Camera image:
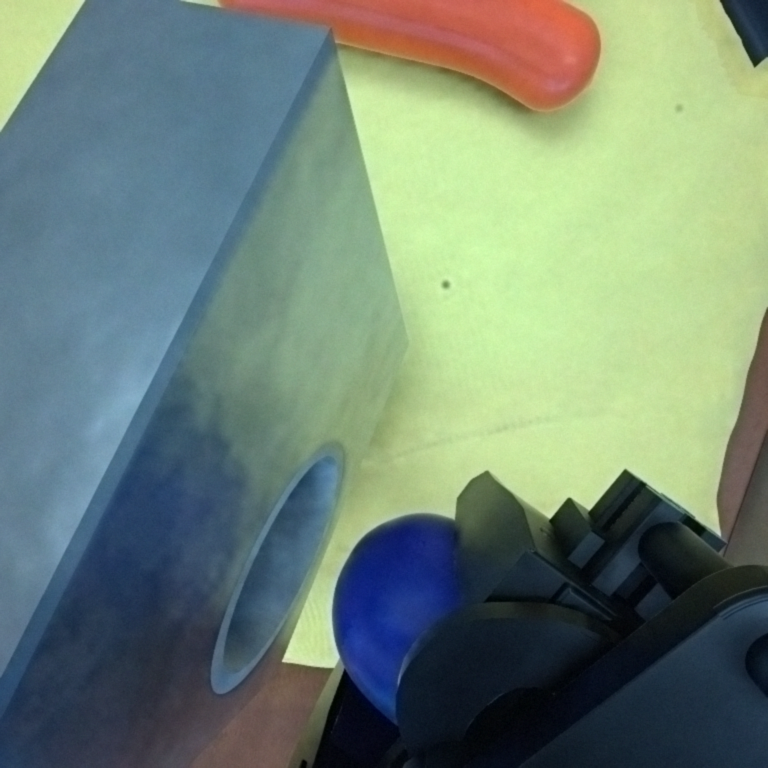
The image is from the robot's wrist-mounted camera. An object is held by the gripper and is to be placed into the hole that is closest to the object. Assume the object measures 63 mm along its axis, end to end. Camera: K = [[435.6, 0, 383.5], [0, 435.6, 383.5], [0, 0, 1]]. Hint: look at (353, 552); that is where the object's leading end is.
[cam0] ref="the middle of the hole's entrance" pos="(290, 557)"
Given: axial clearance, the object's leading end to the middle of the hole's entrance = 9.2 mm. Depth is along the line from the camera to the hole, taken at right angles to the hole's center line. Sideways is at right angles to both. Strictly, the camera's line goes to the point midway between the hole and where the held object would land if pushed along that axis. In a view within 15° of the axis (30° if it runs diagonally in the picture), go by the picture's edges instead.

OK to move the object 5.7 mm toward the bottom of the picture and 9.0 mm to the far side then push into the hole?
No. That move goes the wrong way. Tilt the object's back end 13° toward the top of the picture and 21° to the near side, pivoting on its leading end. Move the object 5.7 mm toward the bottom of the picture and 9.0 mm to the near side. Then guide it straight in.
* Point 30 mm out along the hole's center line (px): (442, 629)
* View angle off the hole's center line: 75°
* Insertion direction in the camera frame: [-0.92, -0.33, 0.22]
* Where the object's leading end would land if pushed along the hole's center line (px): (313, 534)
